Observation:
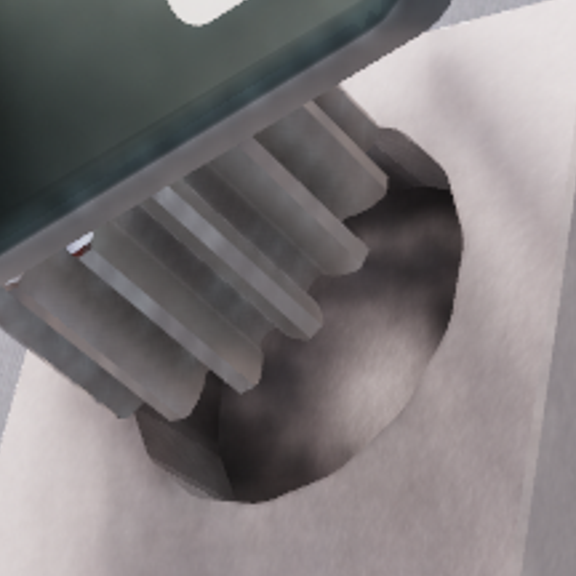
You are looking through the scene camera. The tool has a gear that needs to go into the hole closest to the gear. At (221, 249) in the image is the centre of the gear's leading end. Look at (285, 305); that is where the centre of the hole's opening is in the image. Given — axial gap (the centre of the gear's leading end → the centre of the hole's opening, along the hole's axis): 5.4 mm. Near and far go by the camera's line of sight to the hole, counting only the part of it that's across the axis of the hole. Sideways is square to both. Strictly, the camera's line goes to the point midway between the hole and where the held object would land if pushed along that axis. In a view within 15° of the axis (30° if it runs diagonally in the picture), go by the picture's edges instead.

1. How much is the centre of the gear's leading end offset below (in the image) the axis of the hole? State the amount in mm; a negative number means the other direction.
-1.1
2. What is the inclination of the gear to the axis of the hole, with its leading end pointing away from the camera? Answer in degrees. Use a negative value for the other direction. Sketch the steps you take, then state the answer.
If it were straight, the gear would be seen about 51° from end-on
It's seen about 54° from end-on
Its back end leans 54 - 51 = 3° further from the camera, so its leading end points nearer to the camera
So: -3
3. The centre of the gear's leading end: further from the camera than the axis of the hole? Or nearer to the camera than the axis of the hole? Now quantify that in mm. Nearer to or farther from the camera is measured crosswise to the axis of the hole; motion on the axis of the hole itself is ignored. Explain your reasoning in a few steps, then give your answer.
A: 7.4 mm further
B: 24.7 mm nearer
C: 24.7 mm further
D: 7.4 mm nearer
Leading end at (221, 249), hole at (285, 305)
Gap along the axis ≈ 5.4 mm
Pushed straight in, it lands at (253, 271)
Its miss has a component of 45.7 px further from the camera
Scale that way ≈ 6.18 px/mm
Offset = 45.7 / 6.18 = 7.4 mm
So: A
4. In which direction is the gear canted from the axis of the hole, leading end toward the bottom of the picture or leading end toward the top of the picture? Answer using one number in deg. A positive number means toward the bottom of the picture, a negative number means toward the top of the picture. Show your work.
Leading end at (221, 249)
10 mm back along its center line: (163, 196)
If it were straight, that would be at (159, 206)
The difference has a component of 10.2 px toward the top of the picture
At about 9.65 px/mm, that's 10.2 / 9.65 = 1.1 mm
Its back end leans asin(1.1 / 10) = 6° that way, so its leading end points toward the bottom of the picture
So: 6
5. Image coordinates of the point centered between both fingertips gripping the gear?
(133, 109)
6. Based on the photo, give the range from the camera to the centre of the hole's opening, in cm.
19.0 cm
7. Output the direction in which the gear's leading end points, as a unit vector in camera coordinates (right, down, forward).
[0.64, 0.56, 0.53]
